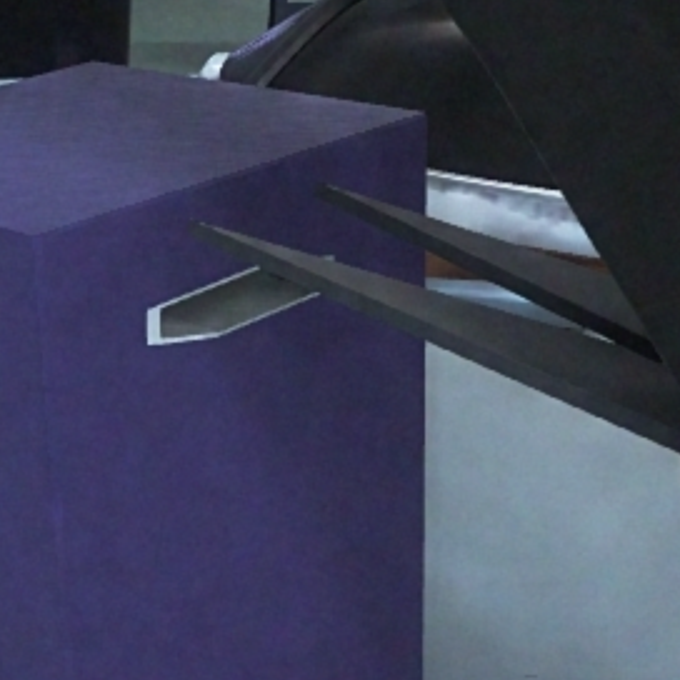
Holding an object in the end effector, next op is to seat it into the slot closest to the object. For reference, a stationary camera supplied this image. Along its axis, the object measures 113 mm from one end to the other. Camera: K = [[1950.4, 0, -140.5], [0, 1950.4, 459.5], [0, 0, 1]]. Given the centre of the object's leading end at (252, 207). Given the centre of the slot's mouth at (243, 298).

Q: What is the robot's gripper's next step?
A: Tilt the object's tail end 6° toward the top of the picture and 3° to the near side, pivoting on its leading end. Shift the object 0.7 cm toward the bottom of the picture and 0.8 cm to the far side. Then push it straight in.
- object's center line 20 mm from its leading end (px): (475, 291)
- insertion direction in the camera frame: [-0.57, -0.26, 0.78]
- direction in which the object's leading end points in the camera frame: [-0.58, -0.37, 0.73]
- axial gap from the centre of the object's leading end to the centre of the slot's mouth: 0.6 cm
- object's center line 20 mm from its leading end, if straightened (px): (477, 256)
